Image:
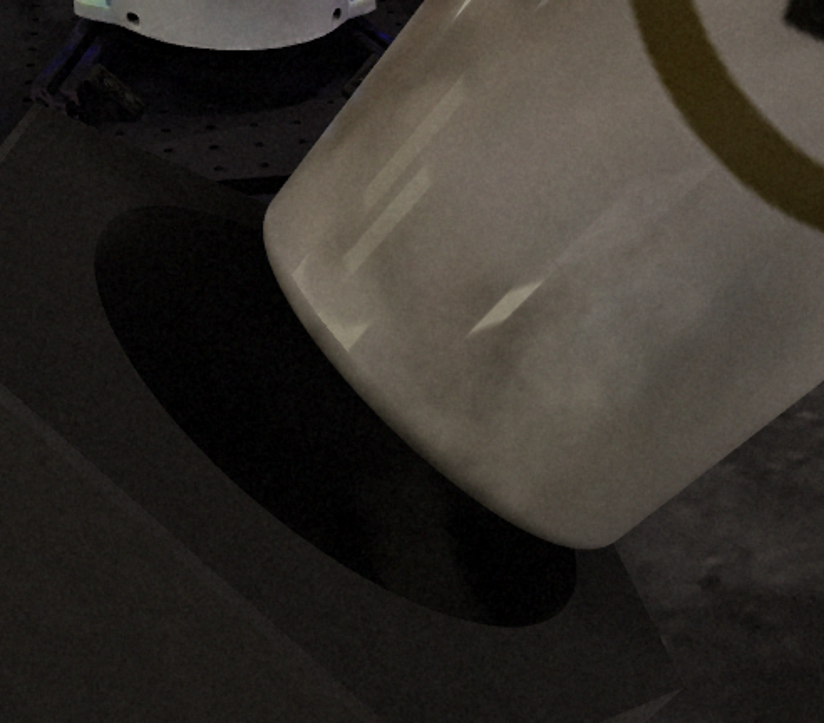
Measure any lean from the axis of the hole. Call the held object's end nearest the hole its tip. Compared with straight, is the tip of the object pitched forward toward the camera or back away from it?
The tip is pitched forward toward the camera.
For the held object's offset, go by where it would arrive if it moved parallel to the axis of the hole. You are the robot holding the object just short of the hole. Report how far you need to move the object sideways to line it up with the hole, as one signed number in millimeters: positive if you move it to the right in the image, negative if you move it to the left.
-6.0 mm
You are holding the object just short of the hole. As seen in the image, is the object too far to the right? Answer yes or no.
Yes
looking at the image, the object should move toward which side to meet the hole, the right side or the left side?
the left side
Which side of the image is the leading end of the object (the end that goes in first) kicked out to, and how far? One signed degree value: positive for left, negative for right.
3°
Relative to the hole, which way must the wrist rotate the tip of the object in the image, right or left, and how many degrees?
Right, 3 degrees
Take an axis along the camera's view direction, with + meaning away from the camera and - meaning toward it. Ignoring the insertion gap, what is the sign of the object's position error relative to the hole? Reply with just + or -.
+
